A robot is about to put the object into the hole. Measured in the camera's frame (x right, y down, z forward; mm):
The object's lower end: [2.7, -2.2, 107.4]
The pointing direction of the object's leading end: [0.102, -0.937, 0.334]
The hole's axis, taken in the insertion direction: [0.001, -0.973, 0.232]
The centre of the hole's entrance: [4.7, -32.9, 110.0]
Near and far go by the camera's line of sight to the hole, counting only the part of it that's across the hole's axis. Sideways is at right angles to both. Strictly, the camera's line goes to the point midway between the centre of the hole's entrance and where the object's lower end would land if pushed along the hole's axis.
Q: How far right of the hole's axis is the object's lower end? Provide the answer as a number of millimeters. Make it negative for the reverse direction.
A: -2
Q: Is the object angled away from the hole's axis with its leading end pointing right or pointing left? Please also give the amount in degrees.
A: right, 6°
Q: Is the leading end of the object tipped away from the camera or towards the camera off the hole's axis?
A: away
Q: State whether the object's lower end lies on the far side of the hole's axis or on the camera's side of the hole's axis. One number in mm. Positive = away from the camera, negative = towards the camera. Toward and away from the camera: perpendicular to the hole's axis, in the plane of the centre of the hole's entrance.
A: 4
